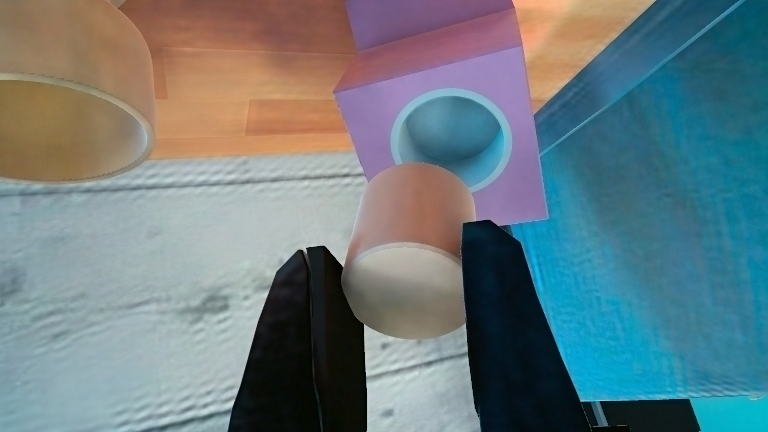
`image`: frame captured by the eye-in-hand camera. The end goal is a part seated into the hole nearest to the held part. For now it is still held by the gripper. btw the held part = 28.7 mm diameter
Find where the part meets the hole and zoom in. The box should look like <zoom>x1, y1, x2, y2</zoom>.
<zoom>260, 60, 570, 370</zoom>
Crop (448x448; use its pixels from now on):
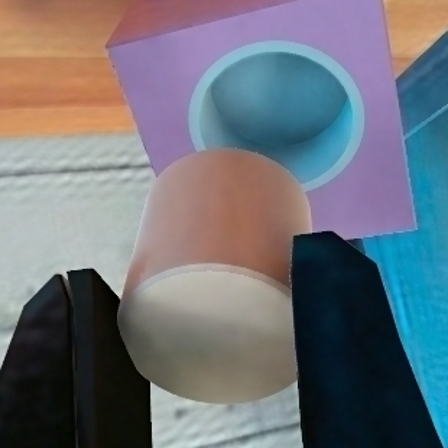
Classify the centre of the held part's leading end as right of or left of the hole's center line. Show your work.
Leading end at (226, 218), hole at (274, 124)
Gap along the axis ≈ 23.9 mm
Pushed straight in, it lands at (239, 148)
Its miss has a component of 31.2 px left
Scale that way ≈ 5.09 px/mm
Offset = 31.2 / 5.09 = 6.1 mm
=> Left
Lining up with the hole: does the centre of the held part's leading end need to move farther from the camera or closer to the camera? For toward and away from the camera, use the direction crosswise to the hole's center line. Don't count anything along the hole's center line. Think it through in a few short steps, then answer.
Leading end at (226, 218), hole at (274, 124)
Gap along the axis ≈ 23.9 mm
Pushed straight in, it lands at (239, 148)
Its miss has a component of 28.6 px farther from the camera
Scale that way ≈ 4.44 px/mm
Offset = 28.6 / 4.44 = 6.4 mm
=> Closer
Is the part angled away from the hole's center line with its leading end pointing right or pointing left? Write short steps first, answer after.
Leading end at (226, 218)
20 mm back along its center line: (219, 298)
If it were straight, that would be at (212, 297)
The difference has a component of 7.2 px right
At about 6.67 px/mm, that's 7.2 / 6.67 = 1.1 mm
Its back end leans asin(1.1 / 20) = 3° that way, so its leading end points left
=> Left
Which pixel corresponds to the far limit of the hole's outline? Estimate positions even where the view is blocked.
(264, 187)
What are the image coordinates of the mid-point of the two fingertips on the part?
(215, 288)
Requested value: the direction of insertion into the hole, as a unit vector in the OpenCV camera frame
[0.16, -0.60, 0.78]
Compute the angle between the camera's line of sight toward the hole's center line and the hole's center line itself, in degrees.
29°
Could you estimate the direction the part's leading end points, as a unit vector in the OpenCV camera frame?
[0.11, -0.61, 0.79]
